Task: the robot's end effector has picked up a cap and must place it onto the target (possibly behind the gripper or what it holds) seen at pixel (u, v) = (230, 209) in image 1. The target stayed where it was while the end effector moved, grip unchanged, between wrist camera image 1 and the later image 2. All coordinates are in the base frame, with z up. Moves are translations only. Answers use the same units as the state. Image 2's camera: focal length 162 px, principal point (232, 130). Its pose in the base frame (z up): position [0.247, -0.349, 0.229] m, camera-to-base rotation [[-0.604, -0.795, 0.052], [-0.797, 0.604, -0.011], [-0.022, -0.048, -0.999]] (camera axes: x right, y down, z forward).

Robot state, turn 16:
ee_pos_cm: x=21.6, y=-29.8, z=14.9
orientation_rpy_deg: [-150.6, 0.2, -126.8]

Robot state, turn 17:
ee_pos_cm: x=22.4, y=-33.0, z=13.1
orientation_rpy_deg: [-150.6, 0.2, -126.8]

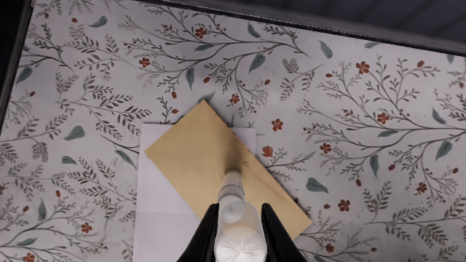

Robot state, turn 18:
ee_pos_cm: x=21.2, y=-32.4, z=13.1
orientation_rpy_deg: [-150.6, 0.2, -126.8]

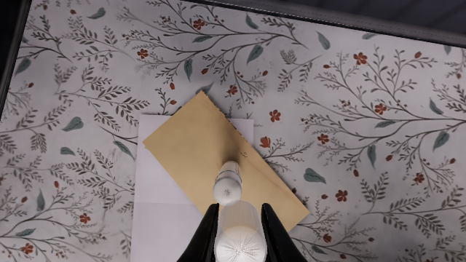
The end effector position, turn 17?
x=22.4, y=-33.0, z=13.1
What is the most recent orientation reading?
[-150.6, 0.2, -126.8]
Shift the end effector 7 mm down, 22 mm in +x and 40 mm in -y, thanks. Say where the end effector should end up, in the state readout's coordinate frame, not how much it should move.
x=23.4, y=-36.4, z=12.4
